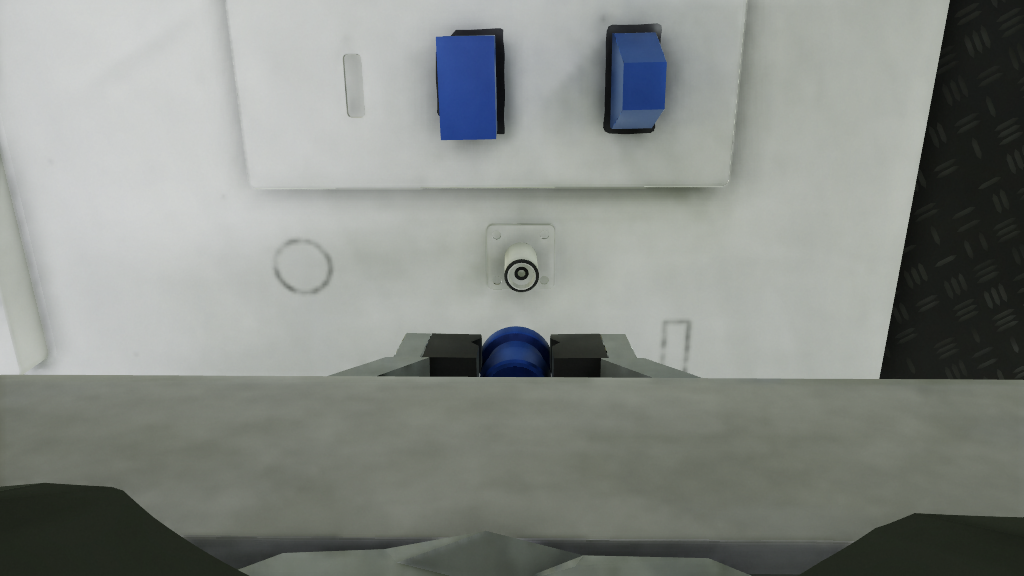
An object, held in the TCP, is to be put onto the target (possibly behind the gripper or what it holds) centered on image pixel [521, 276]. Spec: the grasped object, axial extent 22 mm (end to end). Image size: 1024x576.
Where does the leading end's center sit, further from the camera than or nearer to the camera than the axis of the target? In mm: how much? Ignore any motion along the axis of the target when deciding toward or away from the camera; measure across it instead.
6 mm further

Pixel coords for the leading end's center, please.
(515, 358)

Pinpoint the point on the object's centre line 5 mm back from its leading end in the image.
(515, 369)

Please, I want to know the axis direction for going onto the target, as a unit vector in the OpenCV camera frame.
[-0.01, -0.34, 0.94]

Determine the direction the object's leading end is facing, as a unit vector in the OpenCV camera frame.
[0.01, -0.33, 0.94]

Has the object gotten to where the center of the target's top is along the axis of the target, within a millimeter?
no

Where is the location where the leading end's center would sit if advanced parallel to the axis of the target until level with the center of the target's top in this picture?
(514, 301)

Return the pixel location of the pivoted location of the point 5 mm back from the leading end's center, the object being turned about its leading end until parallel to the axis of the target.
(516, 369)
